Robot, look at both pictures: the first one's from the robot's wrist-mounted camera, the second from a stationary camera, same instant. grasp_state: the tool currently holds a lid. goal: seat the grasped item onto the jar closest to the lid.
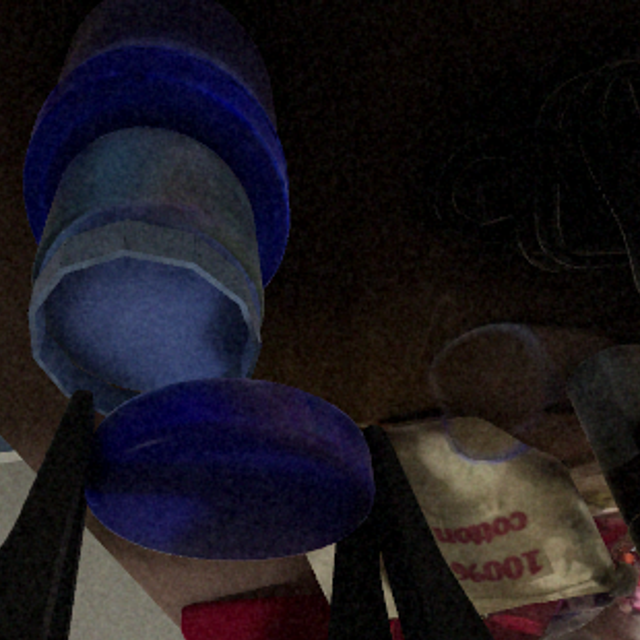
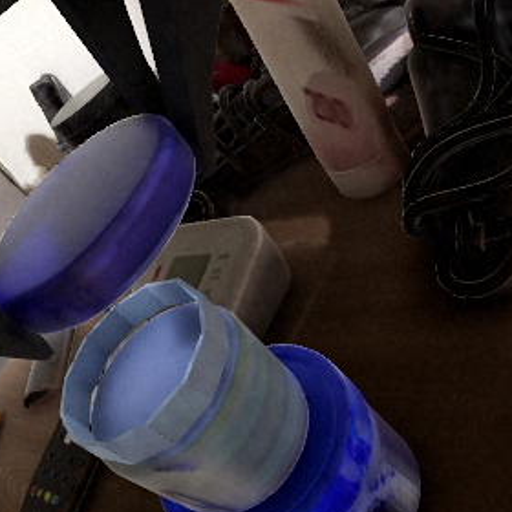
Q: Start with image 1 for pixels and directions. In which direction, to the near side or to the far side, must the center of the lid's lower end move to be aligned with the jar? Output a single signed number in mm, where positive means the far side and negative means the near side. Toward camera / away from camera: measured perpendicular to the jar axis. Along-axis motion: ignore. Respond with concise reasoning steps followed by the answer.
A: Image 1: leading end at (229, 460), jar at (147, 353)
Image 2: leading end at (102, 236), jar at (126, 357)
Let g be the gap along the axis, d the offset away from image 1's camera, and s the offset to the right in image 1
s ≈ 19.0 mm
In image 1 it looks 20.4 mm out along the axis: 0.7 g + 0.71 d - 0.07 s = 20.4
In image 2 it looks 22.7 mm out along the axis: 0.85 g - 0.52 d + 0.01 s = 22.7
Solving: g = 28.2 mm, d = 2.8 mm
So: -2.8
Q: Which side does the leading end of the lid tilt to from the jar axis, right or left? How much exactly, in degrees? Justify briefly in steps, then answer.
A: Leading end at (229, 460)
10 mm back along its center line: (229, 500)
If it were straight, that would be at (230, 499)
The difference has a component of 0.8 px left
At about 4.77 px/mm, that's 0.8 / 4.77 = 0.2 mm
Its back end leans asin(0.2 / 10) = 1° that way, so its leading end points right
So: Right, 1°
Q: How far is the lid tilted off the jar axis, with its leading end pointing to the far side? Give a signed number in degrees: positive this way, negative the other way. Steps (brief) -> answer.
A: If it were straight, the lid would be seen about 55° from end-on
It's seen about 58° from end-on
Its back end leans 58 - 55 = 3° to the far side, so its leading end points to the near side
So: -3
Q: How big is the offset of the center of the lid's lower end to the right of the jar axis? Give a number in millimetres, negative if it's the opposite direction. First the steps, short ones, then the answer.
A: Leading end at (229, 460), jar at (147, 353)
Gap along the axis ≈ 28.1 mm
Pushed straight on, it lands at (226, 366)
Its miss has a component of 79.3 px right
Scale that way ≈ 4.18 px/mm
Offset = 79.3 / 4.18 = 19.0 mm
So: 19.0
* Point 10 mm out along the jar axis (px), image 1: (145, 384)
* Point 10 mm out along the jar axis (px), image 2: (100, 336)
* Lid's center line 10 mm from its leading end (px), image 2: (75, 209)
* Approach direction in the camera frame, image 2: [0.51, 0.68, 0.53]
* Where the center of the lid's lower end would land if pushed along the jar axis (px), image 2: (174, 304)
